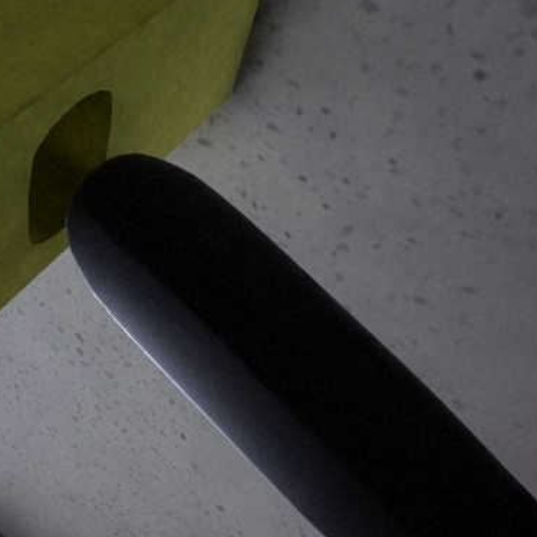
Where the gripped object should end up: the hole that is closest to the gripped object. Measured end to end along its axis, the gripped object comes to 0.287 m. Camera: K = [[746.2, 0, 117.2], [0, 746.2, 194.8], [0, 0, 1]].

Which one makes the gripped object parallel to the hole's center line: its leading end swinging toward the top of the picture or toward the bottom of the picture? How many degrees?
Down, 10°
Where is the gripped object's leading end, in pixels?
[86, 180]
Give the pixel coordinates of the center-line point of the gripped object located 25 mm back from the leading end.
[187, 280]
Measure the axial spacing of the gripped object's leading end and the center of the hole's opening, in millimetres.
3.1 mm
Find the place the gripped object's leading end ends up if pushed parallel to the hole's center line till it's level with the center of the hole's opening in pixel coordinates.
[72, 170]
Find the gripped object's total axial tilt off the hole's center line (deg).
10°
